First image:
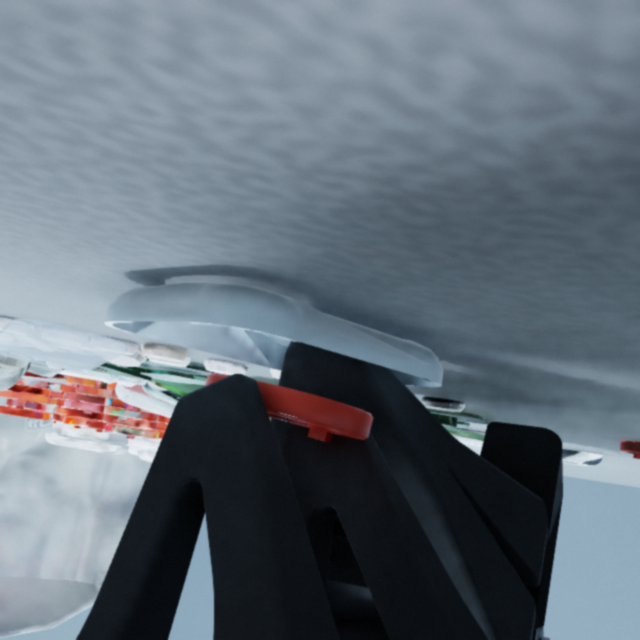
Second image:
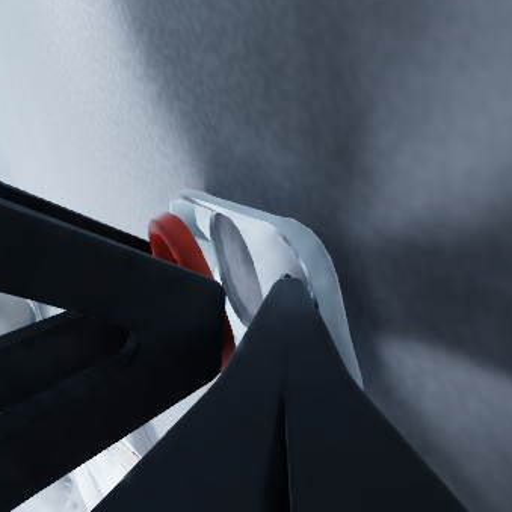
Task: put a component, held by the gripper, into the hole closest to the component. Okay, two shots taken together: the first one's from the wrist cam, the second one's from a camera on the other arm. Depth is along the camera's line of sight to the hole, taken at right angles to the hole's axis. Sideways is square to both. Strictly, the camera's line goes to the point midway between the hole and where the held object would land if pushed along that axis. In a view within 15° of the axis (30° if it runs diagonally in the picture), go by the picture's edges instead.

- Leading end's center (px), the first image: (289,393)
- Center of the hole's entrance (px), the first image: (282,354)
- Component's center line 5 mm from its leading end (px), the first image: (280,424)
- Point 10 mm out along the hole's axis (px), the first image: (272,415)
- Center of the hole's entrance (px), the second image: (244,300)
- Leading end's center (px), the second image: (200,286)
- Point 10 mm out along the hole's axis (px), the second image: (194,325)
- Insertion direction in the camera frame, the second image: [0.83, -0.26, 0.50]
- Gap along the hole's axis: 6 mm
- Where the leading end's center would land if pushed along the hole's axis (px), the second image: (232,271)
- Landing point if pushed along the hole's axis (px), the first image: (295,353)

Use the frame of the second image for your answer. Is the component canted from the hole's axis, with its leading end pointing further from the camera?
No

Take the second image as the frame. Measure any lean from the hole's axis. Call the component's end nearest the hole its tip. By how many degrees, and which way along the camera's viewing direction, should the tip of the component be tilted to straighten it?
5° away from the camera

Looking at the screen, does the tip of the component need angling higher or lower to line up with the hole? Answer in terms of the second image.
Lower

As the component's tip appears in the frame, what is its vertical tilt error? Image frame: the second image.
Tip tilted up

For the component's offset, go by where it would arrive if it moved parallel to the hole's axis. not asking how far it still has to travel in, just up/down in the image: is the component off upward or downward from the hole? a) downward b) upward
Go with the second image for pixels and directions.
b

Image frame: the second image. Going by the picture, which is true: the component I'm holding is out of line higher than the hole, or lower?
higher
